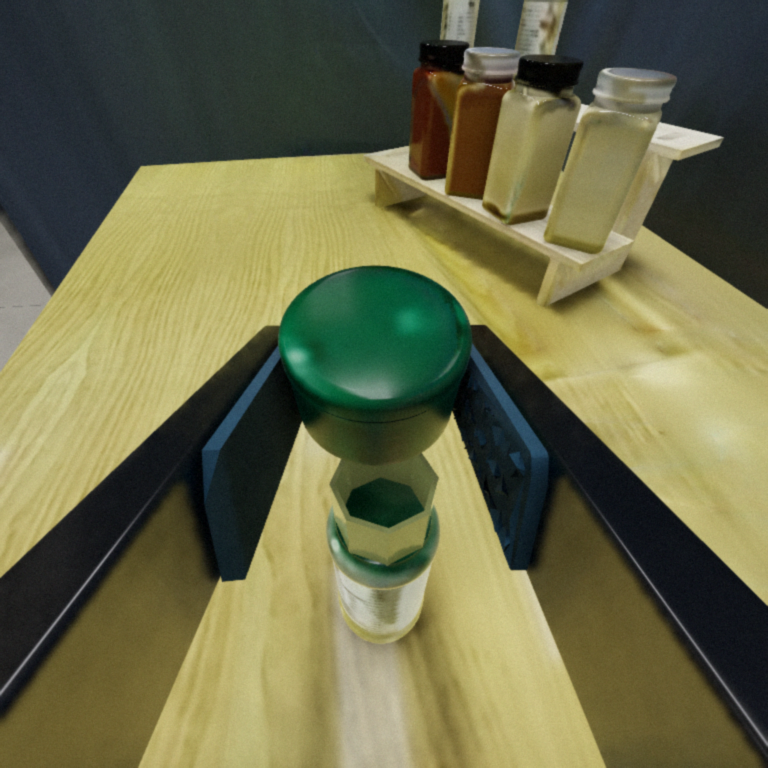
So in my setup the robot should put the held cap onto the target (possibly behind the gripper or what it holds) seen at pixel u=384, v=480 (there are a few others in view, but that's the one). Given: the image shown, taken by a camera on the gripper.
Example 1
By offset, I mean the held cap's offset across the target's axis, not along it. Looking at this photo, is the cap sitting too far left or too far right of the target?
It's sitting too far left.
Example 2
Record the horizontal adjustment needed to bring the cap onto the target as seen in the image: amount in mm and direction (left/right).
2.4 mm right
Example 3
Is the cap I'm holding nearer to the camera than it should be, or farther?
It's farther than it should be.
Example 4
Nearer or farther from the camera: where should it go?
nearer
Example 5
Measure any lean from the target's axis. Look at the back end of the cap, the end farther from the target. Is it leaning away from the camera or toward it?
Toward it
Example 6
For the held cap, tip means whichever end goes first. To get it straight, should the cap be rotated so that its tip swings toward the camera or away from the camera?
Toward the camera
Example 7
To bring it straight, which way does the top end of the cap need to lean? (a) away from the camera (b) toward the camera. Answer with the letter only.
a
